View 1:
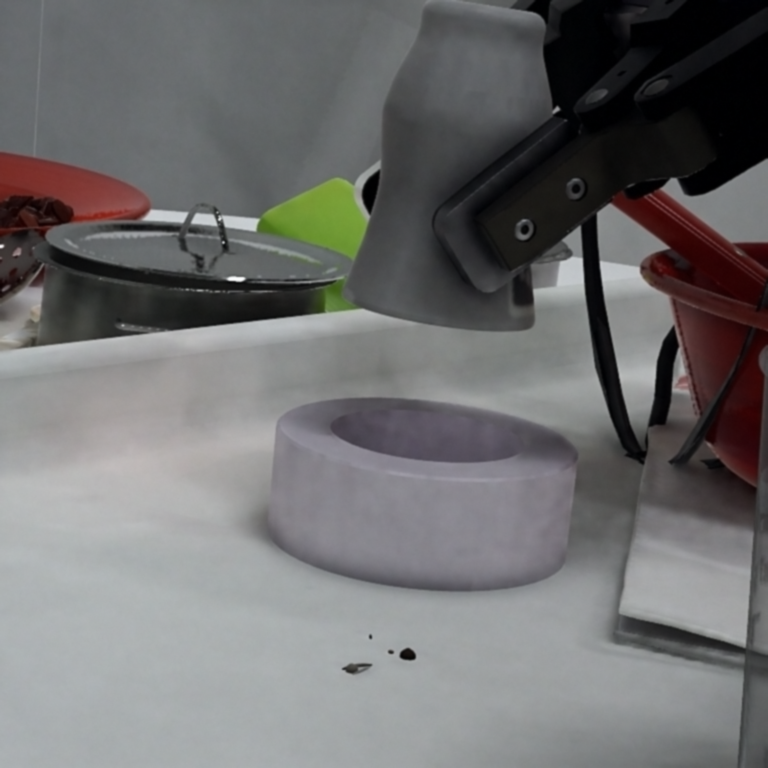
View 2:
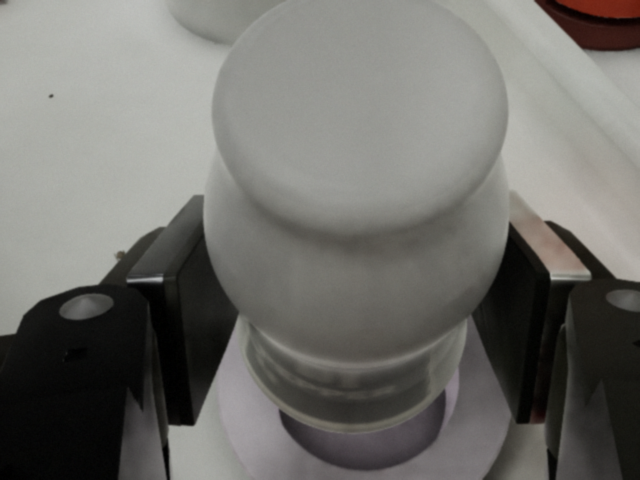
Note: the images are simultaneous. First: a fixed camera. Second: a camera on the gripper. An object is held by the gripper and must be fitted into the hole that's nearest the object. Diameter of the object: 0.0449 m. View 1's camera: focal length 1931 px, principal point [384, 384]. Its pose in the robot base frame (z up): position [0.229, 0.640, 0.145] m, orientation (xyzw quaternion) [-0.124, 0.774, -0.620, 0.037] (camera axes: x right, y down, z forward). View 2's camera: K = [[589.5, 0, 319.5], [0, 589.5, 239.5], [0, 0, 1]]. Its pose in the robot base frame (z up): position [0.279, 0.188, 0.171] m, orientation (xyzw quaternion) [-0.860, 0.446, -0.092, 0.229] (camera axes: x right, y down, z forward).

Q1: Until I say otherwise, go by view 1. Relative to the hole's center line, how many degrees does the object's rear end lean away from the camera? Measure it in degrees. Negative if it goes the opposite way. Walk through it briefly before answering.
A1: If it were straight, the object would be seen about 79° from end-on
It's seen about 81° from end-on
Its rear end leans 81 - 79 = 2° farther from the camera, so its lower end points closer to the camera
So: 2
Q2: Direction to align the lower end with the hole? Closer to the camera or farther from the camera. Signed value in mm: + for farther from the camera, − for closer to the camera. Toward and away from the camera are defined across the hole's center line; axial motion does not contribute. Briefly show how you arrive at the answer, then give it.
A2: View 1: lower end at [437, 310], hole at [427, 435]
View 2: lower end at [350, 314], hole at [362, 369]
Let g be the gap along the axis, d the offset away from view 1's camera, and s the offset to the right in view 1
s ≈ -0.7 mm
In view 1 it looks 28.6 mm out along the axis: 0.97 g + 0.25 d = 28.6
In view 2 it looks -3.0 mm across the axis (right is positive): 0.94 d - 0.33 s = -3.0
Solving: g = 30.4 mm, d = -3.4 mm
So: 3.4
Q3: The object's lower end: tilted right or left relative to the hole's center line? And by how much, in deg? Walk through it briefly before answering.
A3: Lower end at [437, 310]
50 mm back along its center line: [472, 93]
If it were straight, that would be at [460, 92]
The difference has a component of 11.5 px right
At about 4.46 px/mm, that's 11.5 / 4.46 = 2.6 mm
Its rear end leans asin(2.6 / 50) = 3° that way, so its lower end points left
So: left, 3°
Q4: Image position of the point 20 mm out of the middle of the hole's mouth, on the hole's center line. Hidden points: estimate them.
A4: [436, 352]
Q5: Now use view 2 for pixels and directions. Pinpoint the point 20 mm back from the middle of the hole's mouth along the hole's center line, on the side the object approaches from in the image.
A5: [364, 342]
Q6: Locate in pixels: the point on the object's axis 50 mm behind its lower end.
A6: [355, 188]
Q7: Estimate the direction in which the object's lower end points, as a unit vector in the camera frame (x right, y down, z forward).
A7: [0.03, 0.42, 0.91]
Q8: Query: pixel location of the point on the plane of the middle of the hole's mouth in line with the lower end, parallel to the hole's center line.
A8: [350, 360]
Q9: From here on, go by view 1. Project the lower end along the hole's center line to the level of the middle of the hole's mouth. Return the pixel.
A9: [424, 438]
